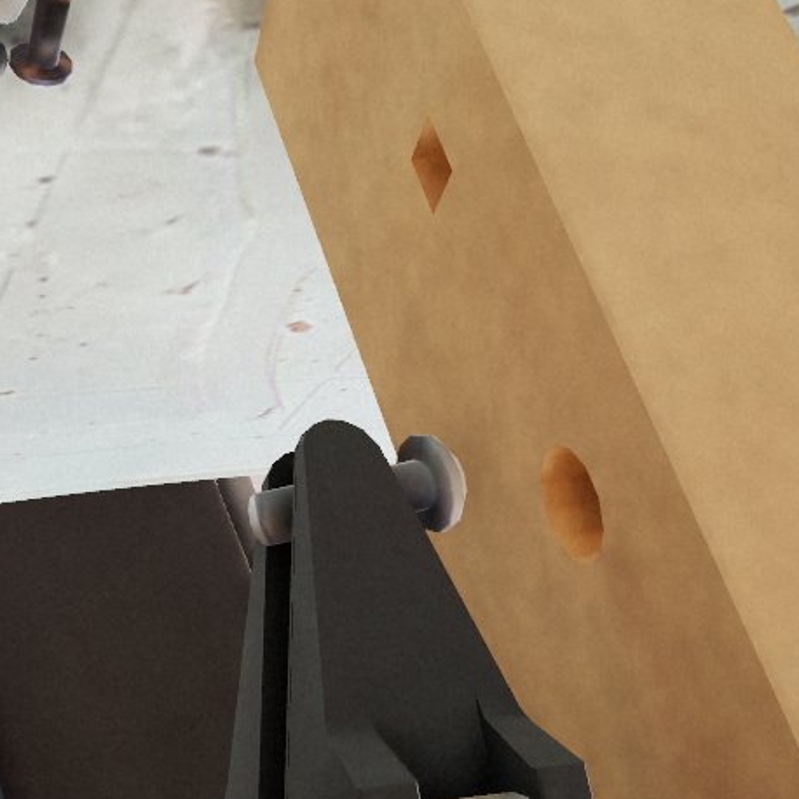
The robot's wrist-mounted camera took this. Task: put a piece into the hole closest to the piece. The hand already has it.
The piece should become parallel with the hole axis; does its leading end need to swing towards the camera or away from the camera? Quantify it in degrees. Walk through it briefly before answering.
If it were straight, the piece would be seen about 68° from end-on
It's seen about 55° from end-on
Its back end leans 68 - 55 = 13° towards the camera, so its leading end points away from the camera
Answer: 13 degrees towards
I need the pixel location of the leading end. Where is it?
(446, 479)
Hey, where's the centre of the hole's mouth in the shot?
(571, 504)
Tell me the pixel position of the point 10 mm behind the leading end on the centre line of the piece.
(359, 498)
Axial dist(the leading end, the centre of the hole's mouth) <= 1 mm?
no
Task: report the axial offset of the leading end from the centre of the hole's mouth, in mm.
12.5
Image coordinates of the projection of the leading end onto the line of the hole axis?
(456, 530)
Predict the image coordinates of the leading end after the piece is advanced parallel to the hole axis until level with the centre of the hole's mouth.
(560, 454)
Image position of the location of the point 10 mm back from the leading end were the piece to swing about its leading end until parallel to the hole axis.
(348, 499)
